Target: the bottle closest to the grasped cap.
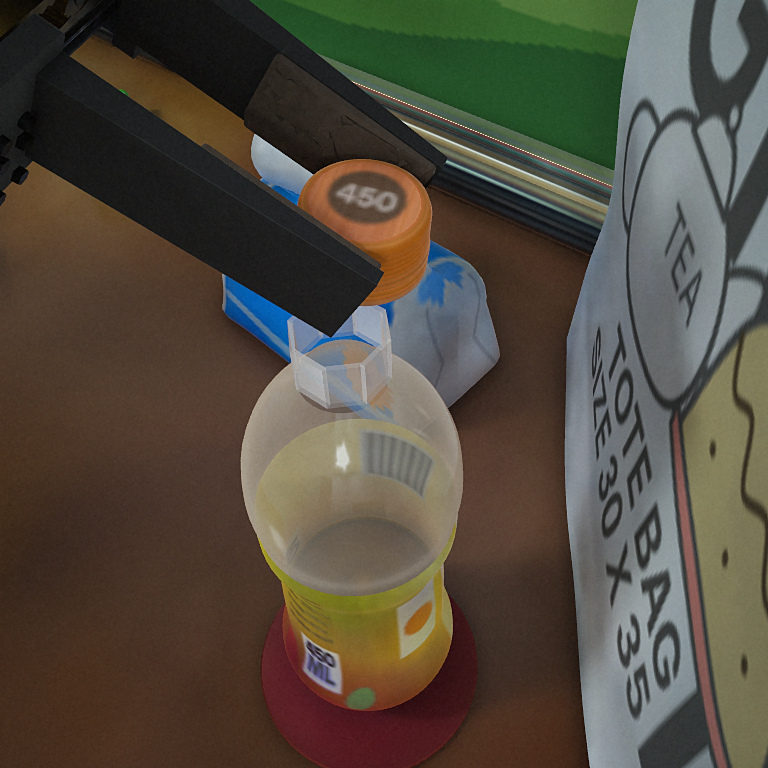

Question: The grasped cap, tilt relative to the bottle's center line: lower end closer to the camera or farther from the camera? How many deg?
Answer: farther, 3.2°
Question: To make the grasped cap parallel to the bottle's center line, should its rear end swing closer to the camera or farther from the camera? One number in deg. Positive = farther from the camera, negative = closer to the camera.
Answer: +3.2
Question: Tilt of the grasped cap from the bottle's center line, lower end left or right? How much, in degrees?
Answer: left, 4.5°
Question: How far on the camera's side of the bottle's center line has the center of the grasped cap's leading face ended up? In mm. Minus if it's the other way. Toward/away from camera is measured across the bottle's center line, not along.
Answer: -13.0
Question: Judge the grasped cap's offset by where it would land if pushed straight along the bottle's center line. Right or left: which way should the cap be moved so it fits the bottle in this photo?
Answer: left
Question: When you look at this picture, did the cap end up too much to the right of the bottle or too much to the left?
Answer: right
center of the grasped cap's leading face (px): [362, 257]
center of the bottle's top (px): [338, 330]
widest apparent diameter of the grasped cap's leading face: 130 px
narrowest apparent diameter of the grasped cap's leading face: 95 px
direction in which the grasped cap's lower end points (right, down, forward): [-0.06, 0.57, 0.82]
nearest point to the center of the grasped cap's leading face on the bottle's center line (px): [335, 298]
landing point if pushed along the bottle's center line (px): [364, 290]
